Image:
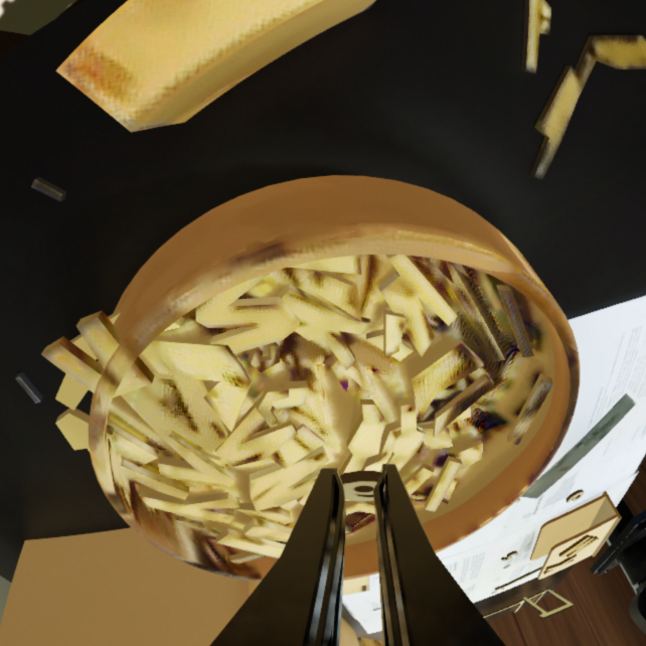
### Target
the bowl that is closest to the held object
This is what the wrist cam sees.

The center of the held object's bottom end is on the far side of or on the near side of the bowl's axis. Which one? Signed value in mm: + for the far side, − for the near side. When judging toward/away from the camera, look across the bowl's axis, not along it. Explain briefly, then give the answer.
Leading end at (362, 482), bowl at (355, 489)
Gap along the axis ≈ 5.7 mm
Pushed straight in, it lands at (358, 465)
Its miss has a component of 22.7 px to the near side
Scale that way ≈ 1.94 px/mm
Offset = 22.7 / 1.94 = 11.7 mm
Answer: -11.7
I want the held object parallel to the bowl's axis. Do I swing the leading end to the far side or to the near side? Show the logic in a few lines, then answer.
If it were straight, the held object would be seen about 56° from end-on
It's seen about 69° from end-on
Its tail end leans 69 - 56 = 13° to the far side, so its leading end points to the near side
Answer: far side
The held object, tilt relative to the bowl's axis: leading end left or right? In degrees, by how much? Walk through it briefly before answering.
Leading end at (362, 482)
10 mm back along its center line: (362, 517)
If it were straight, that would be at (370, 513)
The difference has a component of 9.4 px left
At about 3.94 px/mm, that's 9.4 / 3.94 = 2.4 mm
Its tail end leans asin(2.4 / 10) = 14° that way, so its leading end points right
Answer: right, 14°
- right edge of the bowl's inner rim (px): (564, 423)
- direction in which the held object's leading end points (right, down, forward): [0.02, -0.78, 0.63]
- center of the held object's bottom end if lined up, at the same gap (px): (359, 505)
